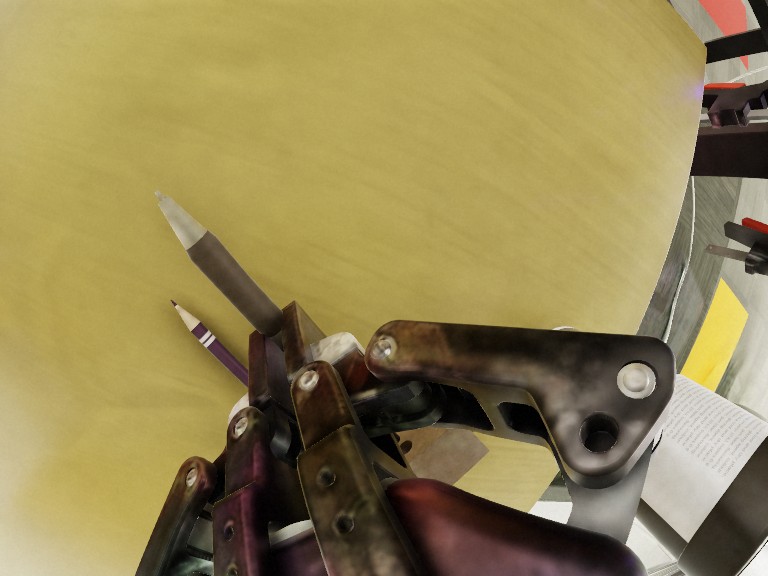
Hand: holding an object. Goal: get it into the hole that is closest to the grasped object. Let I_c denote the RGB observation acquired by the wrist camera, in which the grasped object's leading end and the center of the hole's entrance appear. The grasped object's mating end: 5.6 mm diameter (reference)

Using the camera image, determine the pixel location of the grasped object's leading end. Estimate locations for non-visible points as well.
(395, 440)
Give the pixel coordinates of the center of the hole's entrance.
(405, 447)
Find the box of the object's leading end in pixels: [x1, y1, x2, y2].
[390, 435, 400, 445]
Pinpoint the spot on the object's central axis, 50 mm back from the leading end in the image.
(334, 384)
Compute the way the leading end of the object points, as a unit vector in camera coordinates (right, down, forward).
[0.48, 0.69, 0.53]
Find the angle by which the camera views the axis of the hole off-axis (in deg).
52 deg
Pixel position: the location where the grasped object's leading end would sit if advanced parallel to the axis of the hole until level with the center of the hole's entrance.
(402, 446)
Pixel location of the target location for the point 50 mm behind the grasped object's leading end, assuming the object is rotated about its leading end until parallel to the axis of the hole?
(321, 372)
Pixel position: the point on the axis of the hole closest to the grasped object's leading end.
(397, 441)
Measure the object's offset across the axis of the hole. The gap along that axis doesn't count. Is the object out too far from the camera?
Yes
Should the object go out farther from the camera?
No
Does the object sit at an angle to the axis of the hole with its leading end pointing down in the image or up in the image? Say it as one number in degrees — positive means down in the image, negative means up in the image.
0
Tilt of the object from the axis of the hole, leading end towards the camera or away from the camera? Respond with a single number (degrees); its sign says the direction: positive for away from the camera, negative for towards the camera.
16
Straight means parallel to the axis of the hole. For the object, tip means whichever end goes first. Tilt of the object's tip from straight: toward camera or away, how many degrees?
Away, 16°
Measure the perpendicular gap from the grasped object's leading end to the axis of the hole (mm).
2 mm
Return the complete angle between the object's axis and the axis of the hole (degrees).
16 deg
